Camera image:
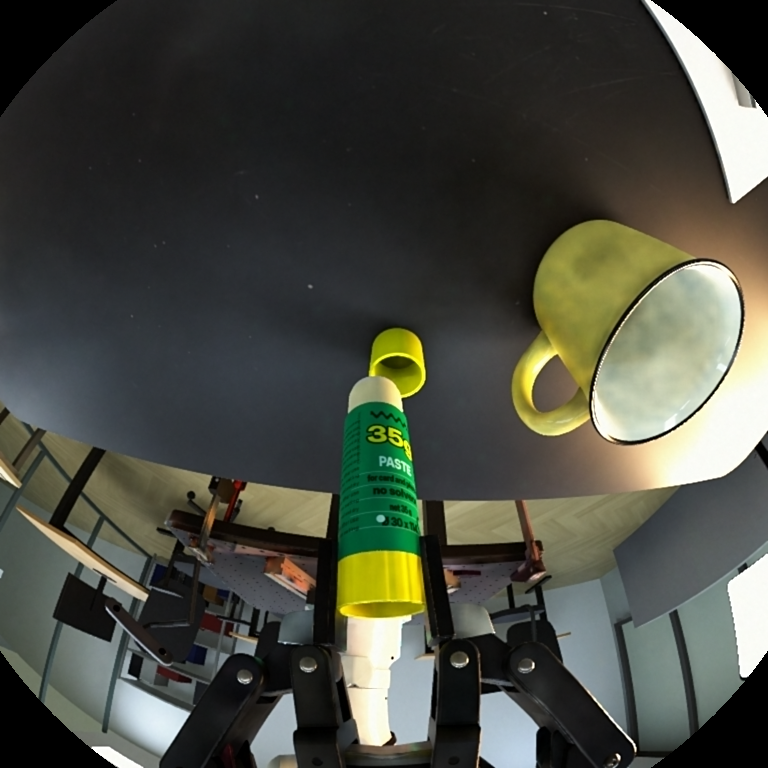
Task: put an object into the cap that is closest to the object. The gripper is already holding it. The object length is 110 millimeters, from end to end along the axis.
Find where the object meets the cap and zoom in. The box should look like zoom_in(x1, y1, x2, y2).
zoom_in(220, 310, 510, 600)
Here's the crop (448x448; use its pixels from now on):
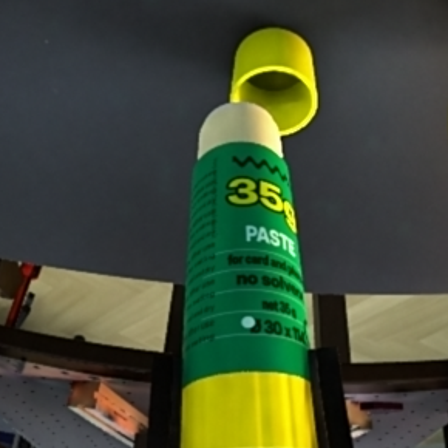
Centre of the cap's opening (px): (273, 102)
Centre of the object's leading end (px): (239, 129)
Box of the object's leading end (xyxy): [203, 100, 274, 155]
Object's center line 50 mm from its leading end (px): (242, 245)
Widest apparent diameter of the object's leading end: 71 px
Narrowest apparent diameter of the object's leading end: 55 px
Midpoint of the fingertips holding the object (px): (248, 368)
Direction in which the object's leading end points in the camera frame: [-0.04, -0.61, 0.79]
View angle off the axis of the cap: 37°
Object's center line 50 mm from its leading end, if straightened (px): (230, 247)
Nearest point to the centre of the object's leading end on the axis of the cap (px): (273, 118)
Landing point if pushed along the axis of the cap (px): (240, 113)
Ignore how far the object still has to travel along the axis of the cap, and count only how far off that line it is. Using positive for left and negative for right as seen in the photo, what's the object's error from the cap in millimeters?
+12 mm
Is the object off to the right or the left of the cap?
It's off to the left.
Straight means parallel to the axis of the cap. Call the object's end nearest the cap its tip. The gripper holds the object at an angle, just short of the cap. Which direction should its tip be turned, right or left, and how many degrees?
Right, 4 degrees
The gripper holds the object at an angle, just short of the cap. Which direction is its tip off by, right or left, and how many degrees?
Left, 4 degrees
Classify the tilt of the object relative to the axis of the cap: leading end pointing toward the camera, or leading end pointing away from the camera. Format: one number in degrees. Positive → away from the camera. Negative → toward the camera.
1
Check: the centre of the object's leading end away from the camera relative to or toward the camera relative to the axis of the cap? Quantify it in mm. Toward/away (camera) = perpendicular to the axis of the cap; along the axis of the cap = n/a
Away, 6 mm
